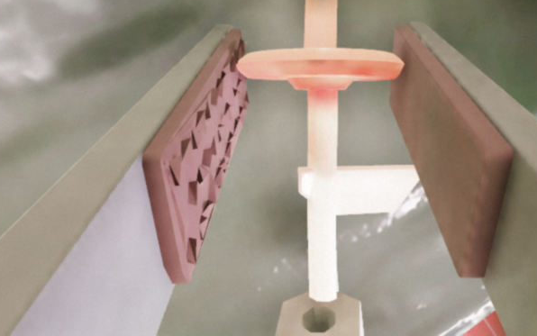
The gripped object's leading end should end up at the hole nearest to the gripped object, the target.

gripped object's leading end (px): (322, 295)
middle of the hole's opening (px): (318, 319)
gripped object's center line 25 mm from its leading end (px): (323, 191)
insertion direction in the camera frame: [0.11, 0.94, 0.32]
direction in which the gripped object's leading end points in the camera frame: [-0.01, 1.00, 0.06]
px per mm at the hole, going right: 4.1
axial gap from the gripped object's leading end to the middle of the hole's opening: 7 mm
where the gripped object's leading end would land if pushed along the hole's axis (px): (325, 318)
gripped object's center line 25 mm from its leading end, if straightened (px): (310, 203)

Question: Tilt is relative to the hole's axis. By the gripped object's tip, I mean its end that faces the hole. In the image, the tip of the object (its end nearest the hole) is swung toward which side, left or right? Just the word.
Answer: left

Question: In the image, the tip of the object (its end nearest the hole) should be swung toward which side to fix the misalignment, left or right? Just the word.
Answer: right

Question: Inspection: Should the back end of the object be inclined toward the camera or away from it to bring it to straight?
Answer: The back end should be inclined 15° toward the camera.

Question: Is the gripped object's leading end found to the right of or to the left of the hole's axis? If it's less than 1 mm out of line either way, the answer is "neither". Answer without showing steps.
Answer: right

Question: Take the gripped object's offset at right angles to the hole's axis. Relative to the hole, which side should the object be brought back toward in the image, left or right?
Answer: Left
